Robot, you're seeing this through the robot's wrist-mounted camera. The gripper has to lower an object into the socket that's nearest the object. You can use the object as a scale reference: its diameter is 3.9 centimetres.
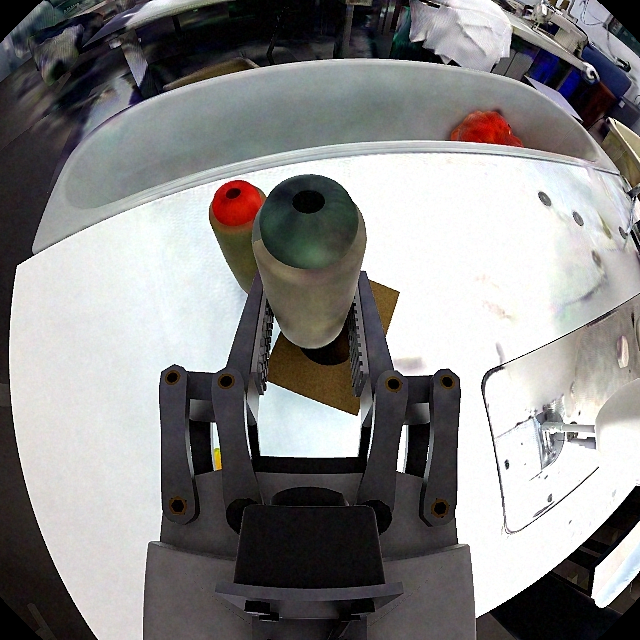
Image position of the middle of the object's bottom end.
(311,318)

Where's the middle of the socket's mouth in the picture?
(329,332)

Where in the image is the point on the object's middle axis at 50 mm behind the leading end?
(310,290)

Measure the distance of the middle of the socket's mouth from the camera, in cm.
18.2 cm

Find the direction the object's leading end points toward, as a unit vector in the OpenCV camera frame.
[-0.02, 0.24, 0.97]

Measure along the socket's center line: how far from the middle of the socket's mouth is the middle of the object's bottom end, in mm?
Can't tell exactly when looking along the axis: roughly 0 to 9 mm. A look from the side would help.

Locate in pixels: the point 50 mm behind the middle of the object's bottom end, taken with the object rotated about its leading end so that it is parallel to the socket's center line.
(313,290)

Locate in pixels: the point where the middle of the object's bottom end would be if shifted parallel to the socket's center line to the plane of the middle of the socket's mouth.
(311,321)

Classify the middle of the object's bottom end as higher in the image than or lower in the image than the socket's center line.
higher

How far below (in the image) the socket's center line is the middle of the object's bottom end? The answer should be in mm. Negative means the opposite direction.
-7

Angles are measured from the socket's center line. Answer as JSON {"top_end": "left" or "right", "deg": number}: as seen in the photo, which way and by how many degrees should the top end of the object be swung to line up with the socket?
{"top_end": "right", "deg": 2}

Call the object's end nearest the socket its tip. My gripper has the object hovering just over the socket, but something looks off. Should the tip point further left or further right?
Further left.
